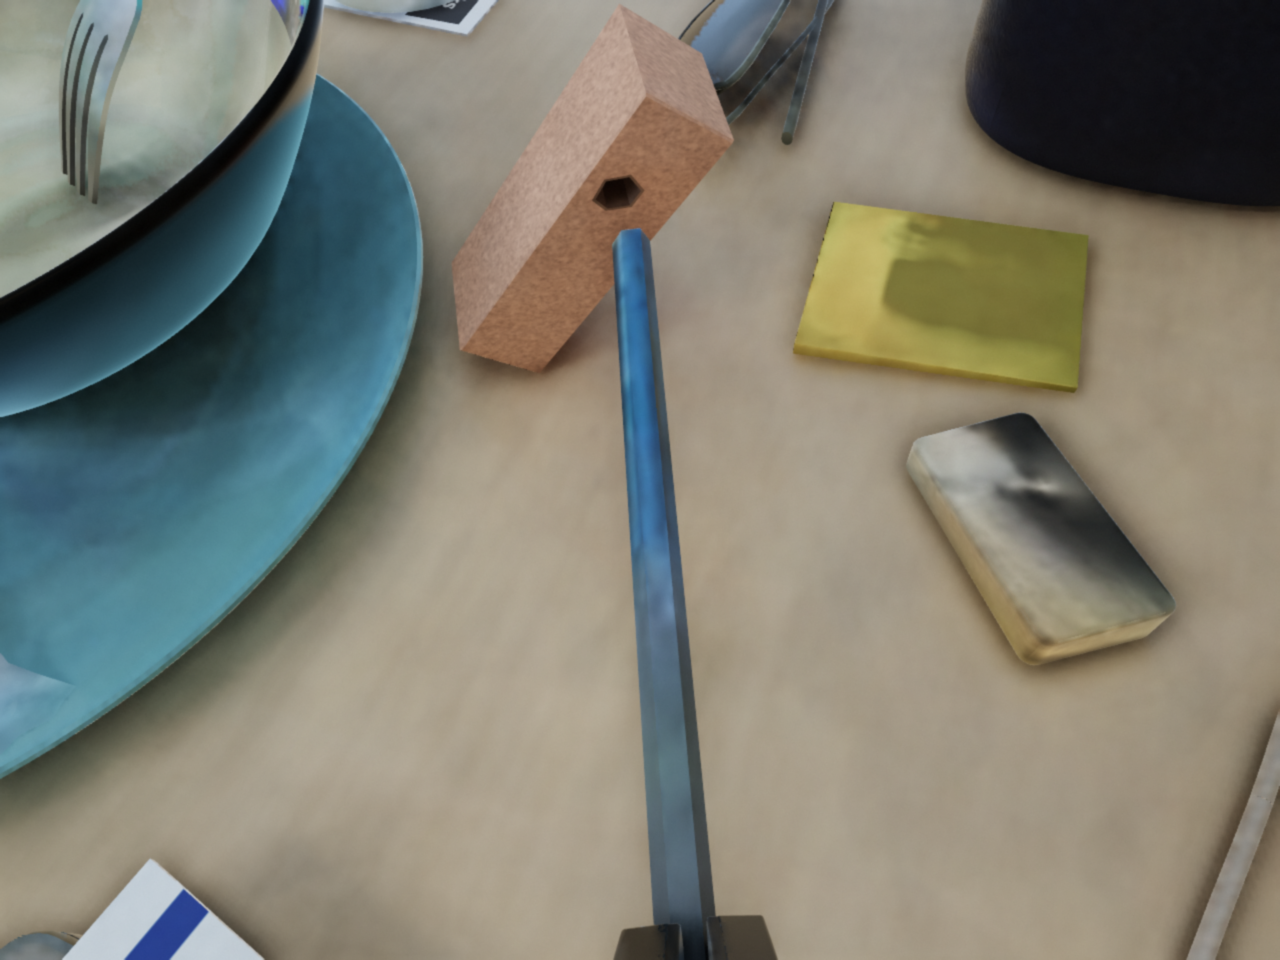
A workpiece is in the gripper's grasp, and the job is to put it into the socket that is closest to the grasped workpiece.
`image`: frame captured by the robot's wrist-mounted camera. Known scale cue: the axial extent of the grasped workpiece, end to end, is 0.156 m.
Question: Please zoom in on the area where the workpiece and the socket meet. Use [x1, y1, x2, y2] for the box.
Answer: [510, 120, 740, 350]
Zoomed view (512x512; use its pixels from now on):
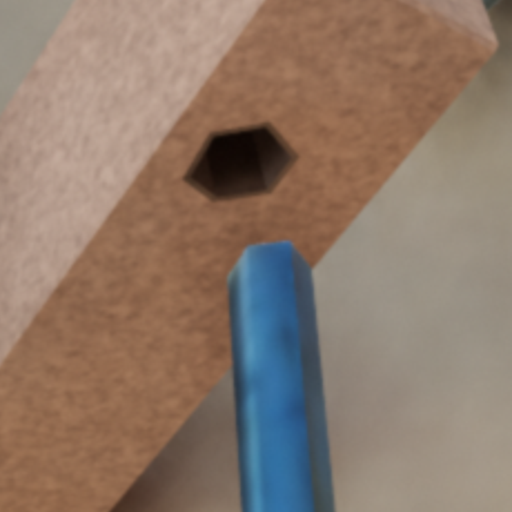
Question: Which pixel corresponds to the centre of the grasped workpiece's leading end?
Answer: (269, 265)
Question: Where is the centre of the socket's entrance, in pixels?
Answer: (241, 162)
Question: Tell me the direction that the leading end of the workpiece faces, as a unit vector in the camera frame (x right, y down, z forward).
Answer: [-0.06, -0.83, 0.56]
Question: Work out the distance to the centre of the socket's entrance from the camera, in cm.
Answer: 19.7 cm
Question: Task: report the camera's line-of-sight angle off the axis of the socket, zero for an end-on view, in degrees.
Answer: 41
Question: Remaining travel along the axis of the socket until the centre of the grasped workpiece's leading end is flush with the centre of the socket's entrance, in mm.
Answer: 14.9 mm
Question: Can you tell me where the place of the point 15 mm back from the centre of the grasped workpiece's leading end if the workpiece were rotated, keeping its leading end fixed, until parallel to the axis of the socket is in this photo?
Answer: (299, 384)
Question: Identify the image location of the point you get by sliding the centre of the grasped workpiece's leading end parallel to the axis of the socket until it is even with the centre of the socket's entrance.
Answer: (242, 156)
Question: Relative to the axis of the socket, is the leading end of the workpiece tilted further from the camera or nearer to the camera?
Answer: Further
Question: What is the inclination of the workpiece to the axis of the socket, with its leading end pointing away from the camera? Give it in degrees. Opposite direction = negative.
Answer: 3
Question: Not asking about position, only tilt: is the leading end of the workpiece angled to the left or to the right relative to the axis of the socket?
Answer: Right
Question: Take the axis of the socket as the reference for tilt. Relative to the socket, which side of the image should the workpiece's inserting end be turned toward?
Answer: Left
